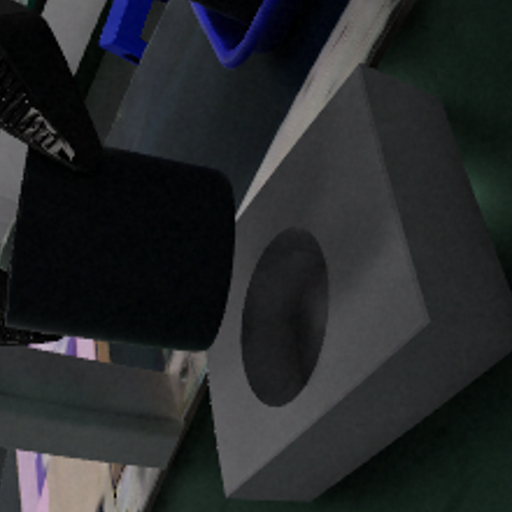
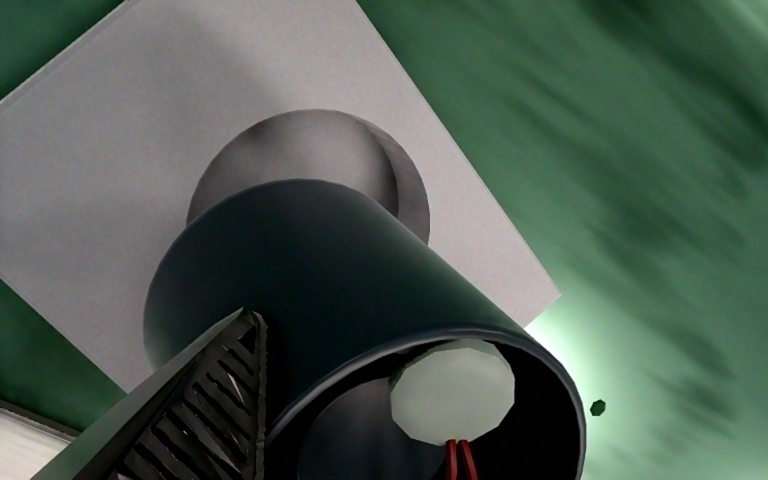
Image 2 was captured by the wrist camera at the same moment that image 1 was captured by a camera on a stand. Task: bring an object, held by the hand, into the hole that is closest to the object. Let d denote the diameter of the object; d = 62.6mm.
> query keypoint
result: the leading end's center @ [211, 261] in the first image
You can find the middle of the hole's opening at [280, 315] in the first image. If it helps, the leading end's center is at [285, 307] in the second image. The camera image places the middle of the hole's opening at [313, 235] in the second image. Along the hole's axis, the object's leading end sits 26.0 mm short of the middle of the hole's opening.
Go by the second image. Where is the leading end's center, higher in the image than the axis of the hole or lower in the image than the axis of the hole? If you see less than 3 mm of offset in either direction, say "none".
lower
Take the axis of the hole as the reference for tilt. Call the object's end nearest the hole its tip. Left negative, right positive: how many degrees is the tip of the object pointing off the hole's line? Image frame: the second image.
-5°
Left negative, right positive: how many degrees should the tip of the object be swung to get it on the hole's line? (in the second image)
5°
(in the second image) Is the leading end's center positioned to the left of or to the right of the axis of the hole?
left
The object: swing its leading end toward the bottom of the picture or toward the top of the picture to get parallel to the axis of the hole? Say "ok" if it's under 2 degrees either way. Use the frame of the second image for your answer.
down
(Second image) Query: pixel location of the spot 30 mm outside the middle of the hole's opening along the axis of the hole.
[346, 269]
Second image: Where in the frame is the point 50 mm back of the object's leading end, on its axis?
[371, 438]
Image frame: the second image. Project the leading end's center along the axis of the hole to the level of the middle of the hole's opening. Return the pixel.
[263, 272]
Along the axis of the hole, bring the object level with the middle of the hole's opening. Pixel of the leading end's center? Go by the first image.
[276, 276]
